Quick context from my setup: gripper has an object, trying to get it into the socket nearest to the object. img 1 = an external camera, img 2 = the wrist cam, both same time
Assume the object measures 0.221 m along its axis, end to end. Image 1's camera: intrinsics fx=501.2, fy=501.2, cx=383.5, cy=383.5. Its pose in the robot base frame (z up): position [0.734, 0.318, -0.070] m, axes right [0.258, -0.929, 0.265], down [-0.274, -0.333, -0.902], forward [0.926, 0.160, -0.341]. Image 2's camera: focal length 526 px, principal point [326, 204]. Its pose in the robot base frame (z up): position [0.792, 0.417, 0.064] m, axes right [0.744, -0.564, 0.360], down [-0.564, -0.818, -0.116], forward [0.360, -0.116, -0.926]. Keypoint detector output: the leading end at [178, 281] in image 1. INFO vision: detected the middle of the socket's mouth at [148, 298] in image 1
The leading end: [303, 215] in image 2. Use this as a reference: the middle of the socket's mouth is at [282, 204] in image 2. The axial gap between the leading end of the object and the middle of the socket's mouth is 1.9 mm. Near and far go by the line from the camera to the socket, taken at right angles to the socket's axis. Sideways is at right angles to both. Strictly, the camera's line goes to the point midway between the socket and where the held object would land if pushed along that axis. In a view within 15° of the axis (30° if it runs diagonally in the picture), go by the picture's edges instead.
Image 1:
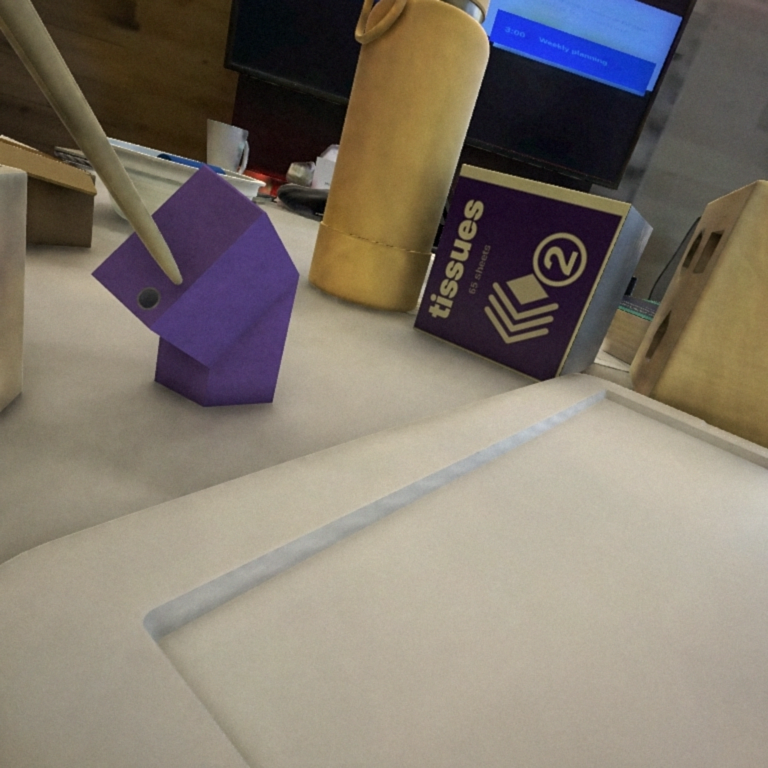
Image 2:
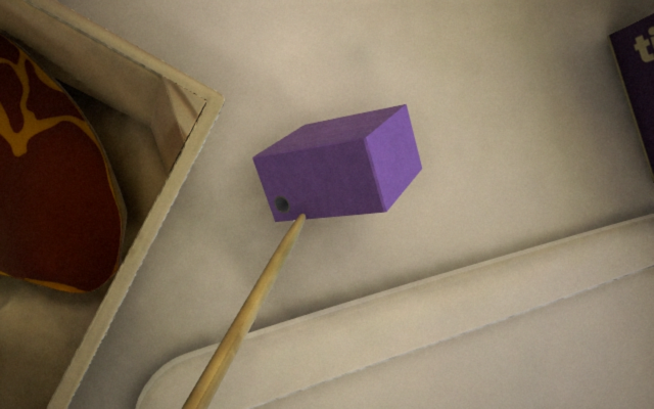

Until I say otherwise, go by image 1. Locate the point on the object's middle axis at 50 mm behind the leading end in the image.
[96, 148]
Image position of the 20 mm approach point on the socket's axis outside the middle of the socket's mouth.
[101, 262]
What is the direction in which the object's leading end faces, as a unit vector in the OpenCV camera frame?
[-0.13, 0.24, 0.96]
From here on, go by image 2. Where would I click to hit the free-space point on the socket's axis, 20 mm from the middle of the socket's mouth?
[249, 230]
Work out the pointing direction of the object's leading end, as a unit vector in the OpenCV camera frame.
[0.27, -0.53, 0.80]
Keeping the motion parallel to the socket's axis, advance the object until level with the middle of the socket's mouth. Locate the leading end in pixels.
[305, 213]
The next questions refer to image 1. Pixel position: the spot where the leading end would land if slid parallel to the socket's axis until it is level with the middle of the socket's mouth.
[181, 284]
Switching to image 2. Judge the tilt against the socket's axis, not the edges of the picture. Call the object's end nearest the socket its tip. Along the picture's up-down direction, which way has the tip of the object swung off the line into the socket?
Upward
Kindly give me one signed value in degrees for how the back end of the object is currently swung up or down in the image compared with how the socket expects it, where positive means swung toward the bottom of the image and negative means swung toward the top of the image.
+11°
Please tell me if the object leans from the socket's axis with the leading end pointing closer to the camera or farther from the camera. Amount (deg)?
Farther, 3°
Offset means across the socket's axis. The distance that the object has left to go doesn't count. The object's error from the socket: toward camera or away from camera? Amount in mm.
Toward camera, 6 mm.
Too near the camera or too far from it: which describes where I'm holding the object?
Too near the camera.
